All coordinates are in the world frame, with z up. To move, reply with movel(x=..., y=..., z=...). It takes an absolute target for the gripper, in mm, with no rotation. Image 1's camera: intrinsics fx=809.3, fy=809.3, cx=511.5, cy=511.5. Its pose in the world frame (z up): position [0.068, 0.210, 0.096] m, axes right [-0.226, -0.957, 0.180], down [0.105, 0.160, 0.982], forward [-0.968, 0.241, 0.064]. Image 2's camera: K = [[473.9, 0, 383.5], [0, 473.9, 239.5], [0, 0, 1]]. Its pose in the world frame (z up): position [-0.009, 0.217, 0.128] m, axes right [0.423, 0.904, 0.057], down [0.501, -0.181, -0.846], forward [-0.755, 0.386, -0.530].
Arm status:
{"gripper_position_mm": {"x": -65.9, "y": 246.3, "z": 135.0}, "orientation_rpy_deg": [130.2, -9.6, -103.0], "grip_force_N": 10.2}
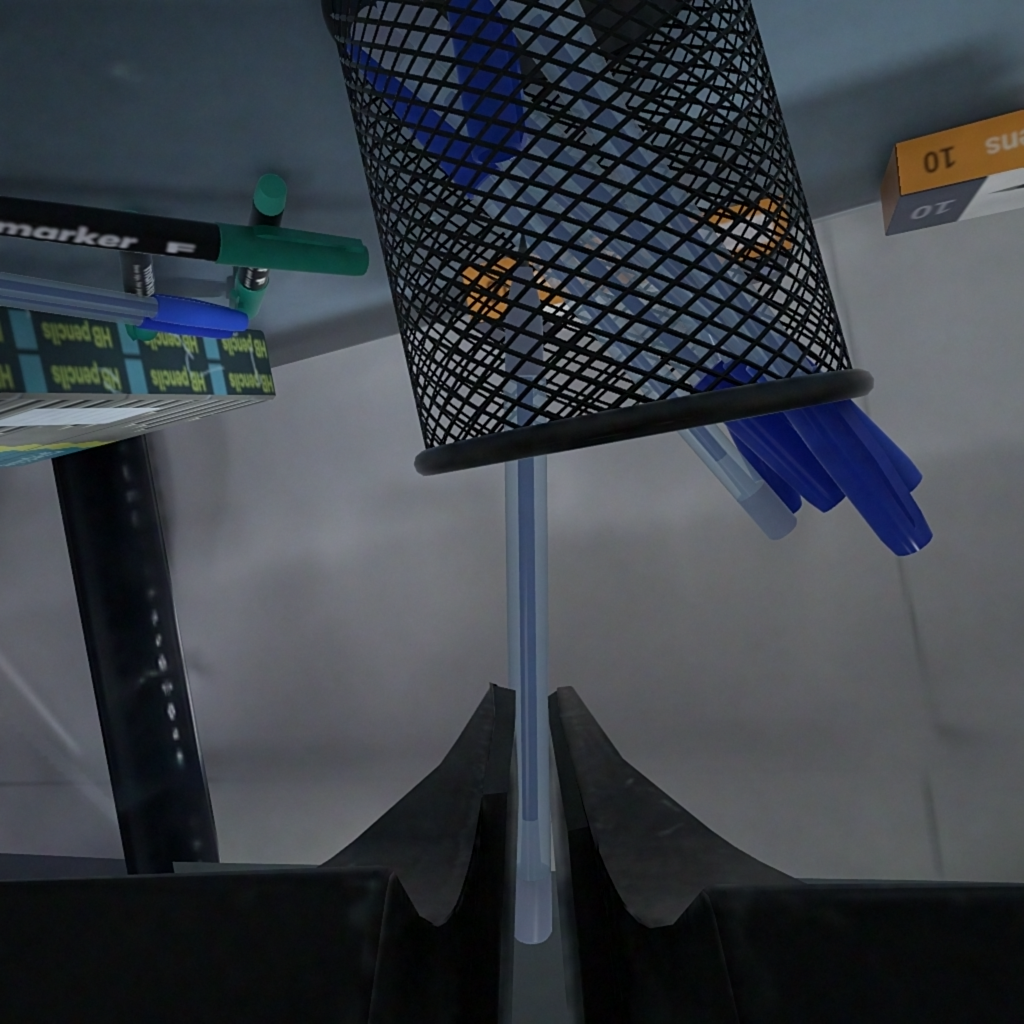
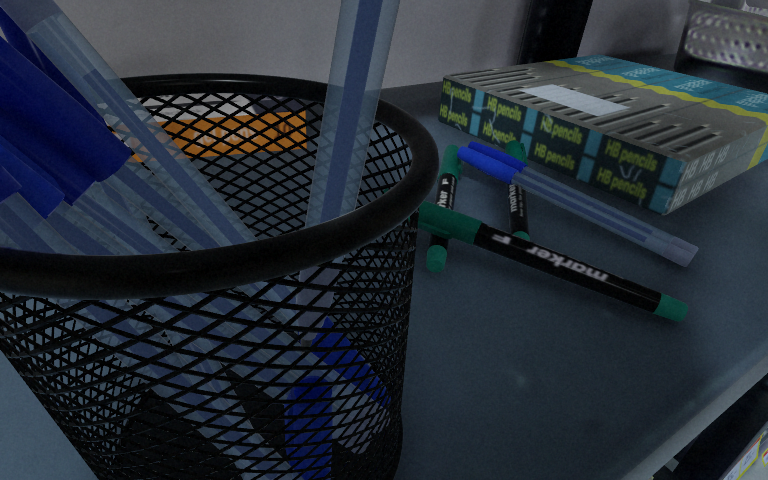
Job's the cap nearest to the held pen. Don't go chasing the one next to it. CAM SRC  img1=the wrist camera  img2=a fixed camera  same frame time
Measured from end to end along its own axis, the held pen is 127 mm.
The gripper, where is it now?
{"x": -65.9, "y": 246.3, "z": 135.0}

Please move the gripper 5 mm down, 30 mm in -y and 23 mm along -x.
movel(x=-88.9, y=216.3, z=130.0)
